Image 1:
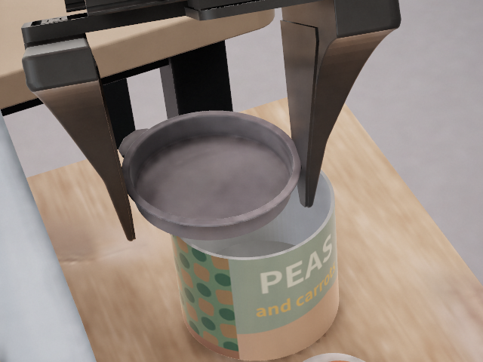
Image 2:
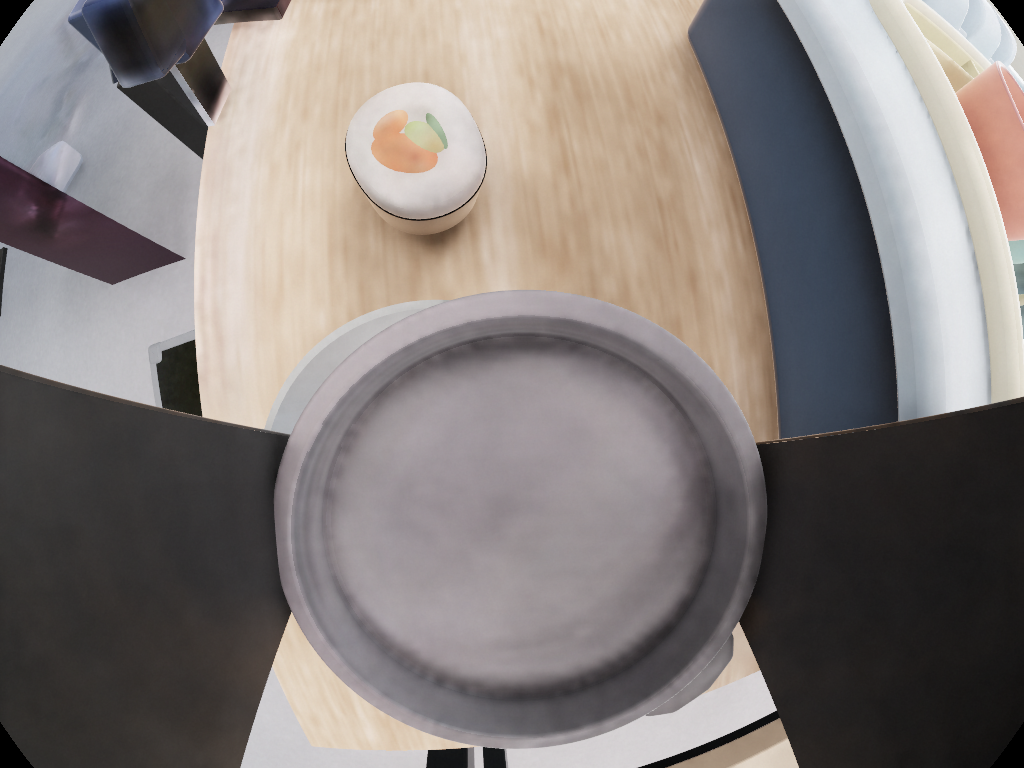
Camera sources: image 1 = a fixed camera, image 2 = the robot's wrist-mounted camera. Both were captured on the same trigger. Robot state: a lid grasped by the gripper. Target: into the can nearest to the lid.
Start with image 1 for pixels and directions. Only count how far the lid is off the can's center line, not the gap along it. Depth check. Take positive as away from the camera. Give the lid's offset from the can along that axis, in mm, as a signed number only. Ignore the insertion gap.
+1.9

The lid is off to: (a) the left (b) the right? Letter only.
a

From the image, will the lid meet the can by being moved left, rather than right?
No

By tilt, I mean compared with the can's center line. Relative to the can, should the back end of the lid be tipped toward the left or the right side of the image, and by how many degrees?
Toward the left side, 3 degrees

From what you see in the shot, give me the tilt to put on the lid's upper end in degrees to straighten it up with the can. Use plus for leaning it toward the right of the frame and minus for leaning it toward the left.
-3°

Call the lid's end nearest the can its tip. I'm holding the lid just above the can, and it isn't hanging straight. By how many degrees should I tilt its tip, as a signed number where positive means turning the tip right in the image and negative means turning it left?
3°
